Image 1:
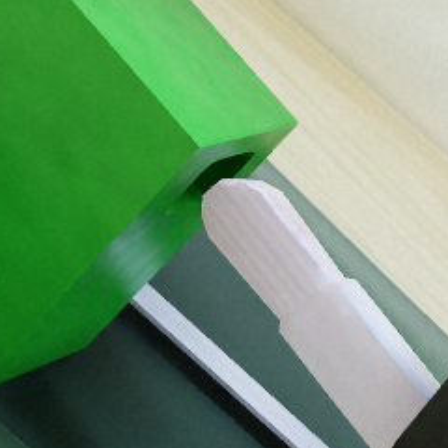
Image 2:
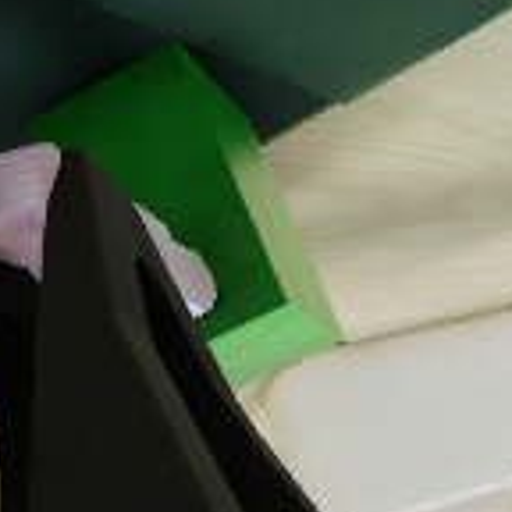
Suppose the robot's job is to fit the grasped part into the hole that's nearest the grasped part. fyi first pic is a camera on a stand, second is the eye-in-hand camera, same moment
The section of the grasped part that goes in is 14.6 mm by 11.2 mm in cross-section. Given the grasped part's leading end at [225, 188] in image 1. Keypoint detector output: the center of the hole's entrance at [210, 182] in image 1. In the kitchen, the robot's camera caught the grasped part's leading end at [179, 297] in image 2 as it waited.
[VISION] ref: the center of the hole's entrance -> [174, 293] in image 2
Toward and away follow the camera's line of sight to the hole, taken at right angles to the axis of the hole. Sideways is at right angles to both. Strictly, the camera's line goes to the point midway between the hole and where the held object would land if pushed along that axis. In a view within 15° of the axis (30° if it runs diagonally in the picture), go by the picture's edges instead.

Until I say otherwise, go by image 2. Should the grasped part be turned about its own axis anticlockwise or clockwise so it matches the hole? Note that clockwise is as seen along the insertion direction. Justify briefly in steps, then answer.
Across its leading end, its midline runs from [177, 276] to [182, 317]
Matched to the hole, that would run from [172, 278] to [187, 316]
So it's rolled about 13° clockwise
Answer: Anticlockwise
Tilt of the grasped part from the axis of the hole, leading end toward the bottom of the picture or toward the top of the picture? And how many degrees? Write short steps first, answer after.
Leading end at [179, 297]
50 mm back along its center line: [41, 215]
If it were straight, that would be at [42, 232]
The difference has a component of 14.7 px toward the top of the picture
At about 7.85 px/mm, that's 14.7 / 7.85 = 1.9 mm
Its back end leans asin(1.9 / 50) = 2° that way, so its leading end points toward the bottom of the picture
Answer: Down, 2°
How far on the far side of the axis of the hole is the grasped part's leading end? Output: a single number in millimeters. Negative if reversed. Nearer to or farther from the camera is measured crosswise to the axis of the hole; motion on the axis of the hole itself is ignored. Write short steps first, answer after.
Image 2: leading end at [179, 297], hole at [174, 293]
Image 1: leading end at [225, 188], hole at [210, 182]
Let g be the gap along the axis, d the offset away from image 2's camera, and s the offset downward in image 2
s ≈ 0.2 mm
In image 2 it looks -1.1 mm out along the axis: 0.39 g + 0.92 d = -1.1
In image 1 it looks 1.9 mm out along the axis: 0.98 g + 0.2 d + 0.09 s = 1.9
Solving: g = 2.4 mm, d = -2.2 mm
Answer: -2.2
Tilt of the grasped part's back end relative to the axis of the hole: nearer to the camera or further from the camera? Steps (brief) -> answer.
Leading end at [179, 297]
50 mm back along its center line: [41, 215]
If it were straight, that would be at [42, 232]
The difference has a component of 9.3 px further from the camera
At about 6.8 px/mm, that's 9.3 / 6.8 = 1.4 mm
Its back end leans asin(1.4 / 50) = 2° that way, so its leading end points nearer to the camera
Answer: Further
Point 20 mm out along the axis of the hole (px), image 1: [302, 288]
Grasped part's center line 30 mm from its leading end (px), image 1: [357, 355]
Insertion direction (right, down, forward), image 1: [-0.65, -0.75, 0.13]
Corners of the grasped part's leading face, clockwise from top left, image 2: [141, 285], [212, 267], [219, 309], [147, 325]
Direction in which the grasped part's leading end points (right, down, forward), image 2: [0.35, 0.24, 0.91]
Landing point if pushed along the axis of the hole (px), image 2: [184, 299]
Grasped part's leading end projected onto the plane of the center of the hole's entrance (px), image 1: [214, 175]
